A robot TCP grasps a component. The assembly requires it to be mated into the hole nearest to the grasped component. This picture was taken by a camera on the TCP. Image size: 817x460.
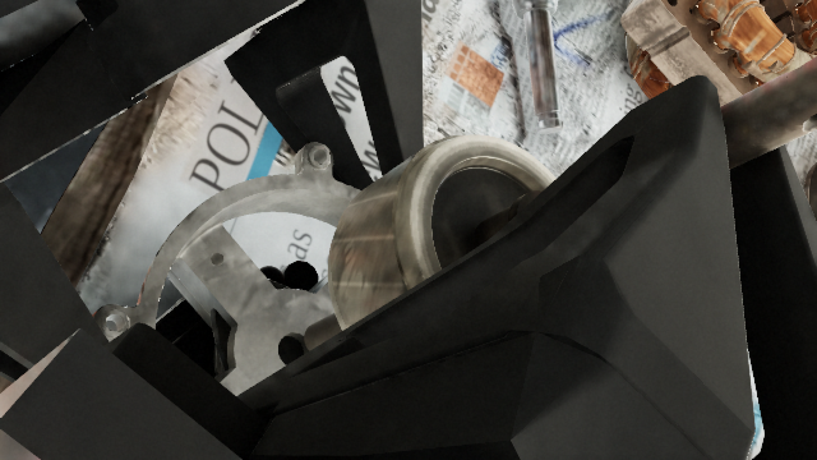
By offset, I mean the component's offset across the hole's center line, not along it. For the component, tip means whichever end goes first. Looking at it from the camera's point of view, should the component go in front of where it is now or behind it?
front
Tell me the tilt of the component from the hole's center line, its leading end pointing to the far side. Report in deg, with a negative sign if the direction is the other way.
-7
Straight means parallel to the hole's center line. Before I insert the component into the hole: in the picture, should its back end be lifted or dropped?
Dropped
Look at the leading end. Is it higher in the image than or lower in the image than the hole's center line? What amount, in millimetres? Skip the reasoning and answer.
0 mm
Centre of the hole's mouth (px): (294, 350)
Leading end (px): (318, 339)
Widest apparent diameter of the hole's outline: 35 px
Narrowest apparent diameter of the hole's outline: 32 px
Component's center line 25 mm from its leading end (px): (377, 310)
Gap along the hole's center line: 6 mm
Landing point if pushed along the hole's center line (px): (307, 344)
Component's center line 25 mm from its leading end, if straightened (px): (367, 319)
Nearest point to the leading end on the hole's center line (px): (305, 345)
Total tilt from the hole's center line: 8 degrees
